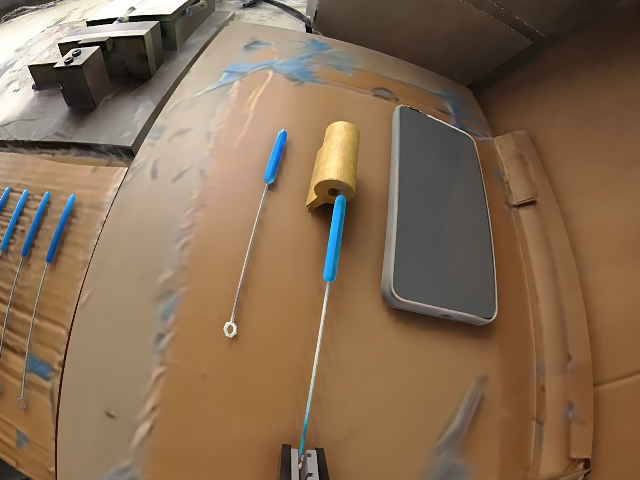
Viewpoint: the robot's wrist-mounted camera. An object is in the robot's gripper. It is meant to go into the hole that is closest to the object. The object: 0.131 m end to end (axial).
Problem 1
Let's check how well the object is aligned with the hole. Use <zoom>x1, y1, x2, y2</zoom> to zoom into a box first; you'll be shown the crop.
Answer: <zoom>290, 170, 390, 270</zoom>
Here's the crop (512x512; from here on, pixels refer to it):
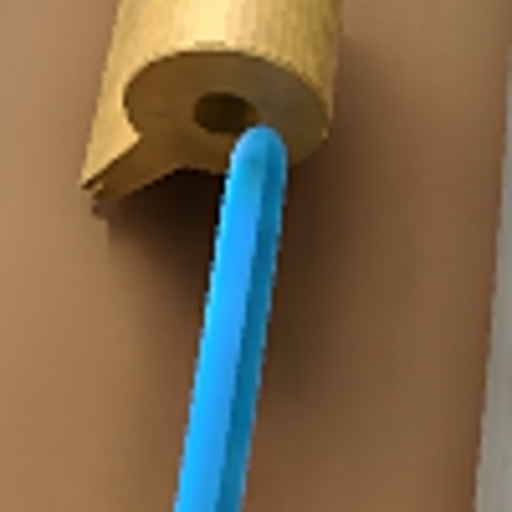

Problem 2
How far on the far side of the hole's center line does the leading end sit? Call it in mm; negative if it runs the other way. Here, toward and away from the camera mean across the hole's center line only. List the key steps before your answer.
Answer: Leading end at x=263, y=133, hole at x=224, y=115
Gap along the axis ≈ 1.4 mm
Pushed straight in, it lands at x=264, y=122
Its miss has a component of 1.6 px further from the camera
Scale that way ≈ 5.98 px/mm
Offset = 1.6 / 5.98 = 0.3 mm
Answer: 0.3

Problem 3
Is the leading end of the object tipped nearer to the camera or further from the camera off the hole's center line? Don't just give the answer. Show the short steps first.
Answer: Leading end at x=263, y=133
30 mm back along its center line: x=222, y=413
If it were straight, that would be at x=225, y=402
The difference has a component of 11.8 px further from the camera
At about 4.84 px/mm, that's 11.8 / 4.84 = 2.4 mm
Its rear end leans asin(2.4 / 30) = 5° that way, so its leading end points nearer to the camera
Answer: Nearer

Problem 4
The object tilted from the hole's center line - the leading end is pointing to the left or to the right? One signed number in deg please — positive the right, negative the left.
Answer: 0

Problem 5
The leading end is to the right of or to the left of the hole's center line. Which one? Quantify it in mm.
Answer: Right, 4.0 mm

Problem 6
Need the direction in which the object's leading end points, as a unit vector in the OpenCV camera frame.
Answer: [0.16, -0.91, 0.38]

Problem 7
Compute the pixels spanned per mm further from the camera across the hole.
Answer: 6.0

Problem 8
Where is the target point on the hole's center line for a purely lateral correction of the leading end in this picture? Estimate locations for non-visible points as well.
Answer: x=223, y=125

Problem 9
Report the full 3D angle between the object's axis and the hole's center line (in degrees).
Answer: 5 degrees
